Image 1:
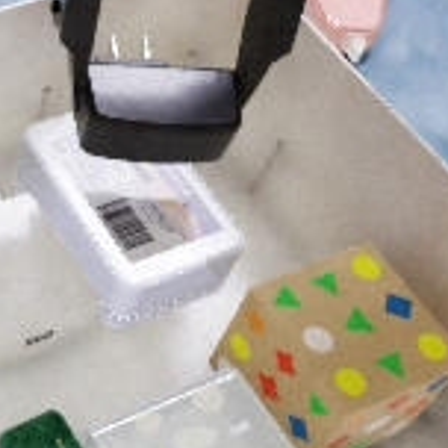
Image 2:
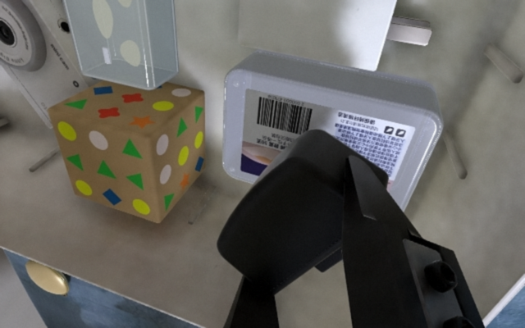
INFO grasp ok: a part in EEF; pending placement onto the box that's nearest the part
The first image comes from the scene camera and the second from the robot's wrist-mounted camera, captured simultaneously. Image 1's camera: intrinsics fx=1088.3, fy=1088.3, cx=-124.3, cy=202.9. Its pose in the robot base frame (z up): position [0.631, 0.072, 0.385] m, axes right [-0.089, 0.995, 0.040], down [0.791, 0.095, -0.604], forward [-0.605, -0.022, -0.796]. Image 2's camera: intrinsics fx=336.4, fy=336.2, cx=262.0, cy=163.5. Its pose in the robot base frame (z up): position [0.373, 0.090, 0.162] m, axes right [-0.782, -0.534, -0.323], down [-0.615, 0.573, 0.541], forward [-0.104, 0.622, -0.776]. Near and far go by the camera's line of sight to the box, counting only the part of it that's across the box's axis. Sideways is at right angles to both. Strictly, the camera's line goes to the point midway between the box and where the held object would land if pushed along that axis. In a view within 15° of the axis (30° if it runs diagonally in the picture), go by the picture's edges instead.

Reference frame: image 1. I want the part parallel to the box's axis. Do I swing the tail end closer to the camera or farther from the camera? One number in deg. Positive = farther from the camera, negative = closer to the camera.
4.1

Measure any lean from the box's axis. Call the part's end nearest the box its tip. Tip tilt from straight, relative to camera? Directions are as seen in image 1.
4.1° away from the camera.

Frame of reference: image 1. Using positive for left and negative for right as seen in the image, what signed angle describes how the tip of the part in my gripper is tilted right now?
2.2°

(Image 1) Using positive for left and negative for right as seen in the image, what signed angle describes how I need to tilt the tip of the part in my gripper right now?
-2.2°

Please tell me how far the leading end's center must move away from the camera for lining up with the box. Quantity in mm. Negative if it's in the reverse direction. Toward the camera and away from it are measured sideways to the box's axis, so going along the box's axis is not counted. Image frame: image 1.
-0.3
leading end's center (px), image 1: (148,133)
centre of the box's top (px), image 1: (131,183)
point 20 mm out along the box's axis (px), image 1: (142,152)
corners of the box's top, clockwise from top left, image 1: (16,127), (134,89), (255,244), (127,292)
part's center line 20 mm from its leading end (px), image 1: (162,101)
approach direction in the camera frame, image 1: [-0.04, 0.60, 0.80]
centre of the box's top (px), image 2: (314,151)
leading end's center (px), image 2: (299,194)
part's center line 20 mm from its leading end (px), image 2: (280,229)
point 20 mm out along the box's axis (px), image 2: (304,177)
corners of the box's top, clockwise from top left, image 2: (223,65), (450,115), (397,227), (220,176)
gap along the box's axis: 31.5 mm
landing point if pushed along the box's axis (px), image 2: (316,151)
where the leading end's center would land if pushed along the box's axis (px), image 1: (130,182)
